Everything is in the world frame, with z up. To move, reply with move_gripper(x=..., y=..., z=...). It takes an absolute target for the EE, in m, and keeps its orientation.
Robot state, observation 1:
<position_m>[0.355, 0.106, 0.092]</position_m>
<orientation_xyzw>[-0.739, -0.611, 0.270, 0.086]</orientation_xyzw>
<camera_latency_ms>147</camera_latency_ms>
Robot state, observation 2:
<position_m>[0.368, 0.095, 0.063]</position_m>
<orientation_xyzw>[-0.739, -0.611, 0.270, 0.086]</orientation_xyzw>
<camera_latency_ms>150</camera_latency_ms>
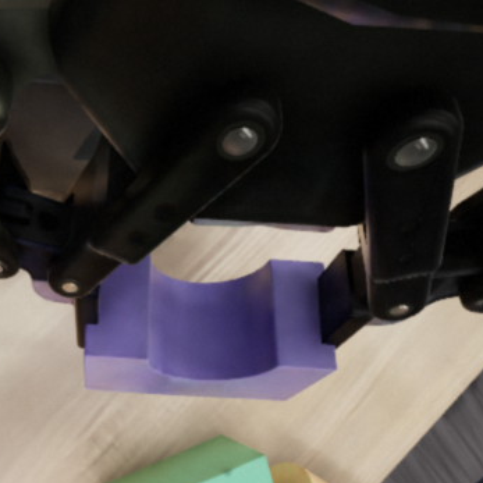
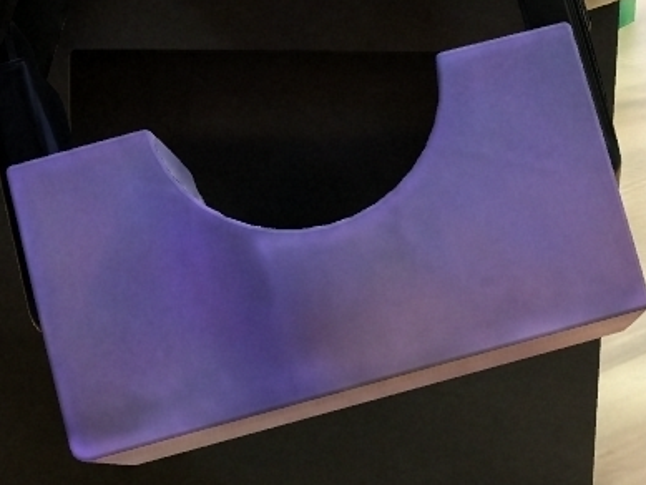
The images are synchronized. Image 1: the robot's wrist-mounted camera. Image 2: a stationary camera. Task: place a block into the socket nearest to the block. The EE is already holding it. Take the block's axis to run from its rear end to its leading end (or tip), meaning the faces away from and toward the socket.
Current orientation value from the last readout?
[-0.739, -0.611, 0.270, 0.086]
